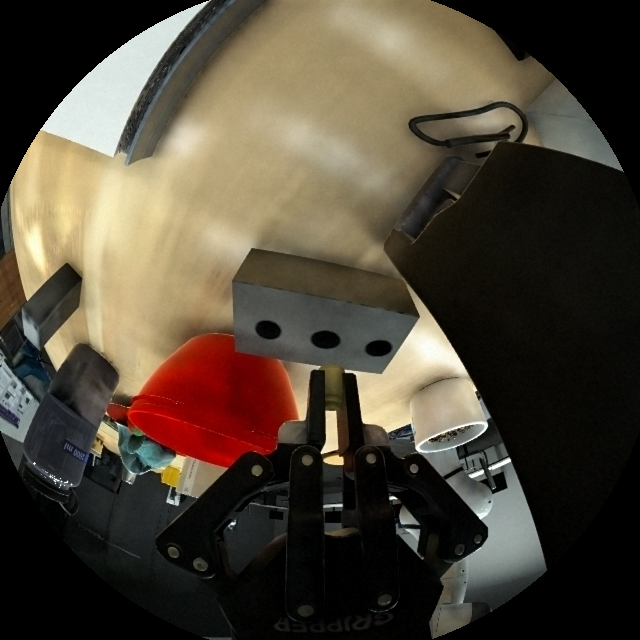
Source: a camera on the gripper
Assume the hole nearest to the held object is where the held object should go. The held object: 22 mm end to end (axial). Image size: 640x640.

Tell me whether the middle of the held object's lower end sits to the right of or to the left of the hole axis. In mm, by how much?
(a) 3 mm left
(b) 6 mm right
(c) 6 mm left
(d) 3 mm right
d
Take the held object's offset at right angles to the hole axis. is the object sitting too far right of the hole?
yes
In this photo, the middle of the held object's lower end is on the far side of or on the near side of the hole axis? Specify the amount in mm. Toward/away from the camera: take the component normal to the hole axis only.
far side, 9 mm
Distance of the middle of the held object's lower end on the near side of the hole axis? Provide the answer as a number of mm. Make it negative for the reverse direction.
-9
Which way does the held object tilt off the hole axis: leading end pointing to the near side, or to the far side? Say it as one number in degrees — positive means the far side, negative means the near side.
-8
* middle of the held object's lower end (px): [331, 368]
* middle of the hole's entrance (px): [325, 340]
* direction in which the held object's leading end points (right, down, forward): [0.03, -0.77, 0.64]
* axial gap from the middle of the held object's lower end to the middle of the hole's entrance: 13 mm
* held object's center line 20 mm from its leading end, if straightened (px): [331, 403]
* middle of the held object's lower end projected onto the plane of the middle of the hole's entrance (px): [331, 350]
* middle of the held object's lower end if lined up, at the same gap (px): [325, 358]
